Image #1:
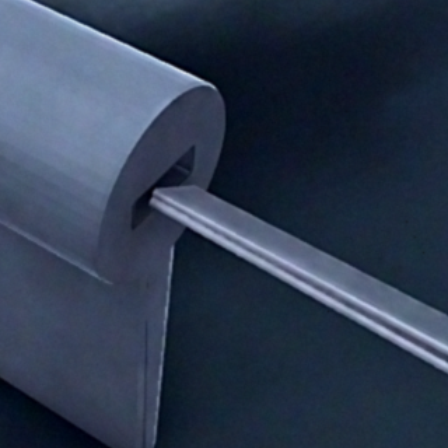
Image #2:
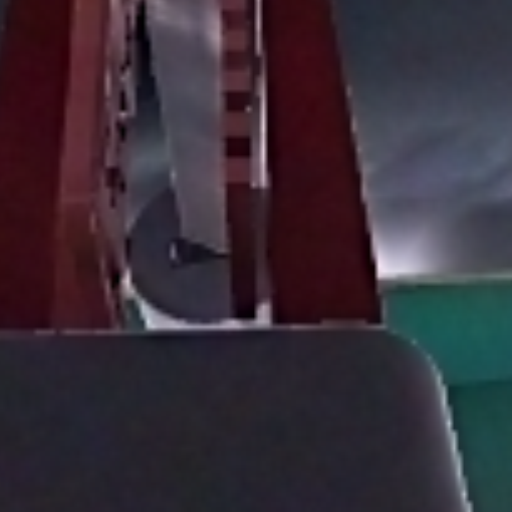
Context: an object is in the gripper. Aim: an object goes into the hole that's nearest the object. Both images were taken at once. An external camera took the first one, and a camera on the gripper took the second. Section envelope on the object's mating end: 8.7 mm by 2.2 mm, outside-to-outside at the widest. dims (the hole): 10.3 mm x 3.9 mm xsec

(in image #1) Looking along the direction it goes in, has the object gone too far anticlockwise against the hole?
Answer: No
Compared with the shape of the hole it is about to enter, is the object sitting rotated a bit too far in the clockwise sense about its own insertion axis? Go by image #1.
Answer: Yes
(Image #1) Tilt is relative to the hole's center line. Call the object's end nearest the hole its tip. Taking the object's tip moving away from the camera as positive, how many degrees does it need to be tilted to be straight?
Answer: -5°
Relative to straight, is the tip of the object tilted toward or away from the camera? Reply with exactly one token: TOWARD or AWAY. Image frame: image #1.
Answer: AWAY
